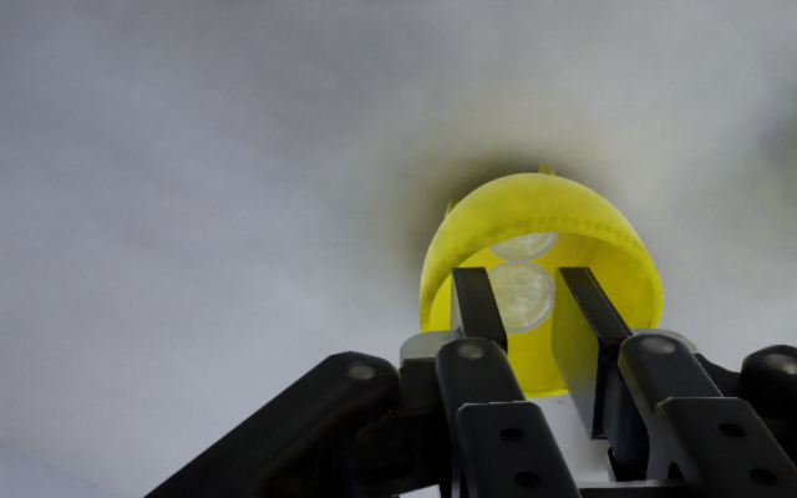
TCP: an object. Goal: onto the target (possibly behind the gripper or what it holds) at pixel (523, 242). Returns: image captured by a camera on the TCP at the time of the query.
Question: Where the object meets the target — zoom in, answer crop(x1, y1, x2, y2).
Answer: crop(380, 150, 580, 350)
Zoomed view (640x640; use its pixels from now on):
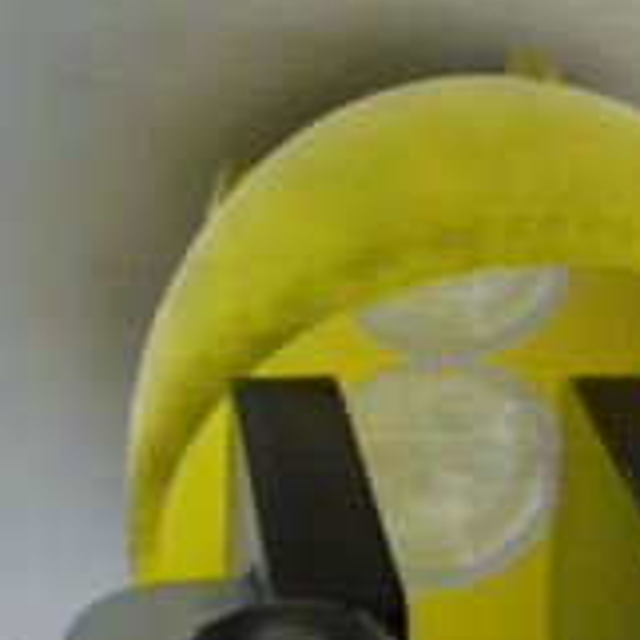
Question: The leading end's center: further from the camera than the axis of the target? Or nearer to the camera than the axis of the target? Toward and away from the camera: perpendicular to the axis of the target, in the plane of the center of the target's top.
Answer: Nearer
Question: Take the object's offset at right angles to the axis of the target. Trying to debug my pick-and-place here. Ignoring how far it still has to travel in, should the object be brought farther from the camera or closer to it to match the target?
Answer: Farther
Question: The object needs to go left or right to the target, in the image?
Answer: Right
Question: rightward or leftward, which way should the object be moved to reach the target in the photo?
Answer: rightward
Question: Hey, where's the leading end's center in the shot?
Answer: (424, 451)
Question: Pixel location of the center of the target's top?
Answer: (459, 296)
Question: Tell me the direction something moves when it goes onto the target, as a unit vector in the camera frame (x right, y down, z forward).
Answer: [-0.01, -0.63, 0.78]
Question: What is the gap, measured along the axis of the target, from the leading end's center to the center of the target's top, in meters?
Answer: 0.025 m
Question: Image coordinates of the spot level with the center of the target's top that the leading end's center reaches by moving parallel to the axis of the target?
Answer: (384, 238)
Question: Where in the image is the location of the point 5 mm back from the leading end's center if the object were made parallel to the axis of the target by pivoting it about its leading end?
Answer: (433, 498)
